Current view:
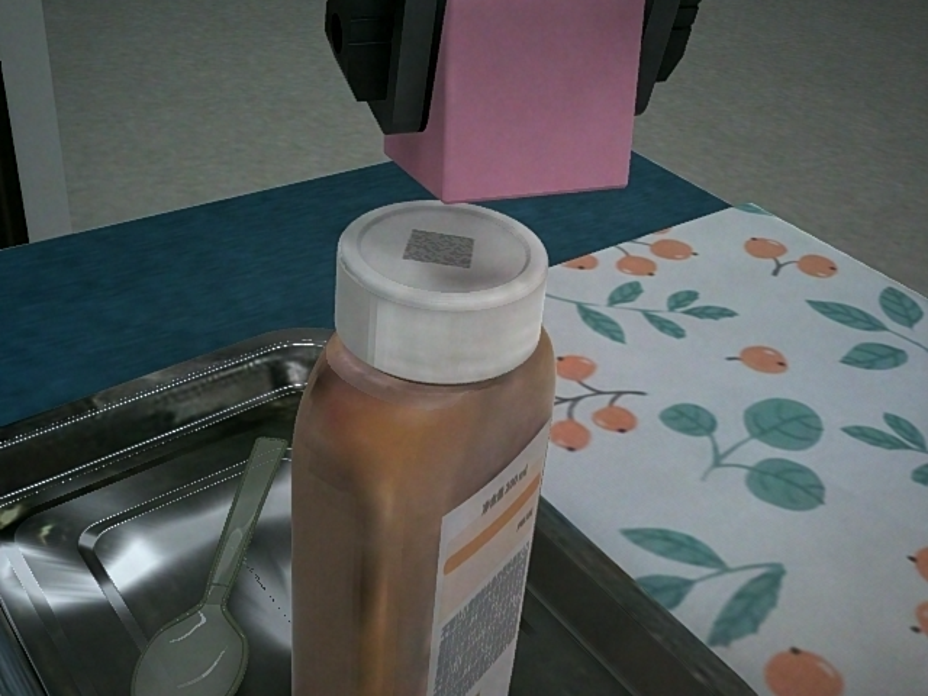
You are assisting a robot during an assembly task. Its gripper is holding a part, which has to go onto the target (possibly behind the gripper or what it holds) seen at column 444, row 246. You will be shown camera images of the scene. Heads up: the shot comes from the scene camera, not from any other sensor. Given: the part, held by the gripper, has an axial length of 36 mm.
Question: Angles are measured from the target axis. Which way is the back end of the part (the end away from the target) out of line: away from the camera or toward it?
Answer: Away from the camera
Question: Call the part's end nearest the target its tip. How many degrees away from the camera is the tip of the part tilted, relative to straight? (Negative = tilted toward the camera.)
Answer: -9.4°
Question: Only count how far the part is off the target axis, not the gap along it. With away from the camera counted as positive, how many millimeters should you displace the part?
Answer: 2.6 mm
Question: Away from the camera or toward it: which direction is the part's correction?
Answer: Away from the camera.
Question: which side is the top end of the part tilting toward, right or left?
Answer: left
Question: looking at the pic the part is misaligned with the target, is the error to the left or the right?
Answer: to the right
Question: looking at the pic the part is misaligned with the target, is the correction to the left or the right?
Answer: to the left
